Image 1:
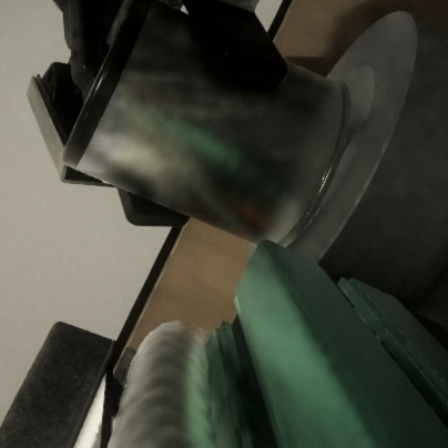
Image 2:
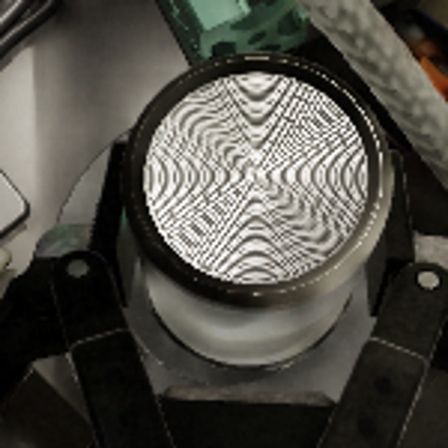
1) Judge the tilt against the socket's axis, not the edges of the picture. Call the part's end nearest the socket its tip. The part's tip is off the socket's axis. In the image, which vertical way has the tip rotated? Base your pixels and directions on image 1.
Up
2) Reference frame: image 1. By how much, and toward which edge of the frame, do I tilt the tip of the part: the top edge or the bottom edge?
3° toward the bottom edge
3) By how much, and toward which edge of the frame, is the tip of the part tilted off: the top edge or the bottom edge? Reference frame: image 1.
3° toward the top edge
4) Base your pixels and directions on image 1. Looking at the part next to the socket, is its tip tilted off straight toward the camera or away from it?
Its tip is tilted off away from the camera.
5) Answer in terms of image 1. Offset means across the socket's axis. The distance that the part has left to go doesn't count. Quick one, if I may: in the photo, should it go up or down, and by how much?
Up, 6.8 mm
